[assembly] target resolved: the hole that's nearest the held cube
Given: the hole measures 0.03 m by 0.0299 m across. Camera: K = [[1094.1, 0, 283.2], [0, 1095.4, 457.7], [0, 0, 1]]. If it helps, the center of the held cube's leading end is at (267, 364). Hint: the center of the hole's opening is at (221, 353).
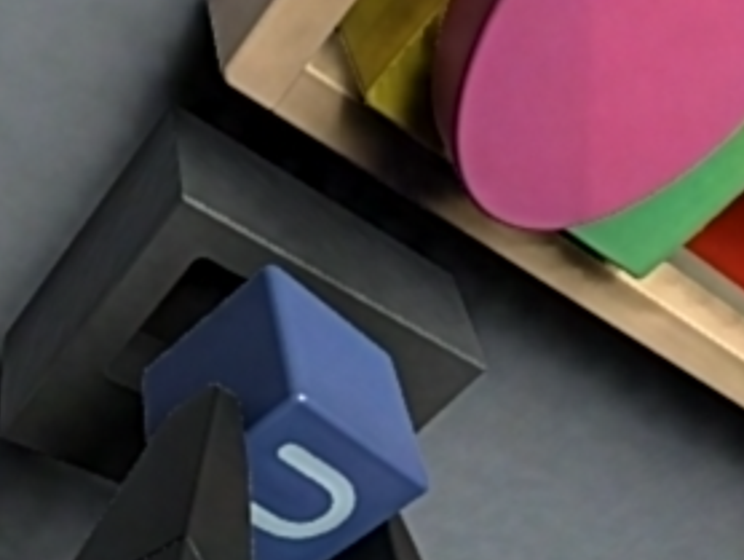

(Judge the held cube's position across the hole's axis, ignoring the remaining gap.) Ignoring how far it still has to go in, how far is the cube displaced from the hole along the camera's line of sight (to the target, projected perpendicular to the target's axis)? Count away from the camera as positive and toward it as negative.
-7.5 mm

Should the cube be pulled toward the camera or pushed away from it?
pushed

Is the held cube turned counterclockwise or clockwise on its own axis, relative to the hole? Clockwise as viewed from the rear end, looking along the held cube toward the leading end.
clockwise

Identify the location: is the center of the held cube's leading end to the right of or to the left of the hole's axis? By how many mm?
7.1 mm right

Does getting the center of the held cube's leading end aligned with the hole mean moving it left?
yes

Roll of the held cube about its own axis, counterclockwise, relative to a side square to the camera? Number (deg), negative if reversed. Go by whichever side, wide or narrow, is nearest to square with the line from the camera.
35

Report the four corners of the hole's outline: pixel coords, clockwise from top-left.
(199, 253), (342, 330), (240, 437), (100, 375)

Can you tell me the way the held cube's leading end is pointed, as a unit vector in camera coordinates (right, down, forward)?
[-0.14, -0.71, 0.69]

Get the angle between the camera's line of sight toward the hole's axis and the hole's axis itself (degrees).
41

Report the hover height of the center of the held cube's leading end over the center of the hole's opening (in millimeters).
13.2

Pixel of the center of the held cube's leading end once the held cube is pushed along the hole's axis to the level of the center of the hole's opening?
(257, 312)

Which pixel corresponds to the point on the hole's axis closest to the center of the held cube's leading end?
(229, 405)
